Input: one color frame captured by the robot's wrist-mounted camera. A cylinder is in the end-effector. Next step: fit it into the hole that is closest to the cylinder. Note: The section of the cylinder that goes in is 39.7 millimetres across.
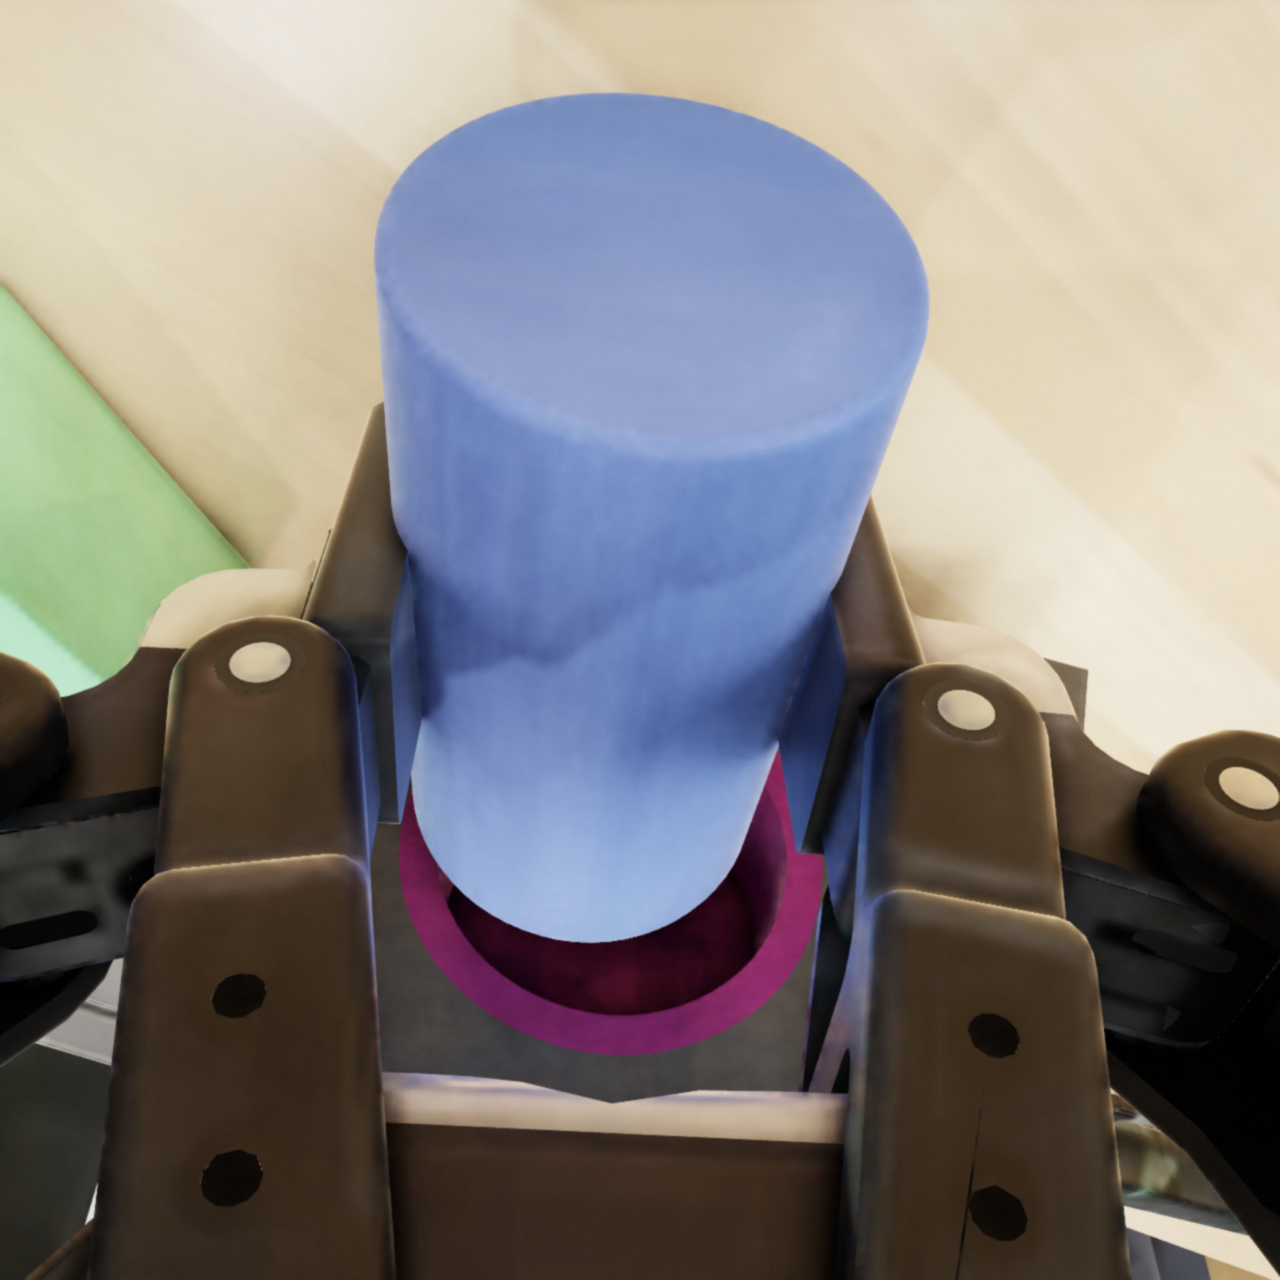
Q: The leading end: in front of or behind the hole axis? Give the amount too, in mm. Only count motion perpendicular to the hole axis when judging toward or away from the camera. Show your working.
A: Leading end at (583, 785), hole at (613, 843)
Gap along the axis ≈ 9.3 mm
Pushed straight in, it lands at (579, 825)
Its miss has a component of 13.3 px away from the viewer
Scale that way ≈ 7.17 px/mm
Offset = 13.3 / 7.17 = 1.9 mm
Answer: 1.9 mm behind
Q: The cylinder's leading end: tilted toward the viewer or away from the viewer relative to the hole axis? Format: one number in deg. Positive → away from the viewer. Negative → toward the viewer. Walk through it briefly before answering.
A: If it were straight, the cylinder would be seen about 32° from end-on
It's seen about 30° from end-on
Its tail end leans 32 - 30 = 2° toward the viewer, so its leading end points away from the viewer
Answer: 2
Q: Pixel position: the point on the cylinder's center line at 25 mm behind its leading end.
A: (599, 663)
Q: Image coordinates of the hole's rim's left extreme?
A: (436, 821)
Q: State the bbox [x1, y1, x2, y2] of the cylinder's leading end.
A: [414, 647, 748, 946]
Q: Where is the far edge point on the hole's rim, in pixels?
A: (629, 699)
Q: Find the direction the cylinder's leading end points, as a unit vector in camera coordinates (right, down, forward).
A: [-0.10, 0.59, 0.80]
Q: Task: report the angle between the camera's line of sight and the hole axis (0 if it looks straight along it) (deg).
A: 30
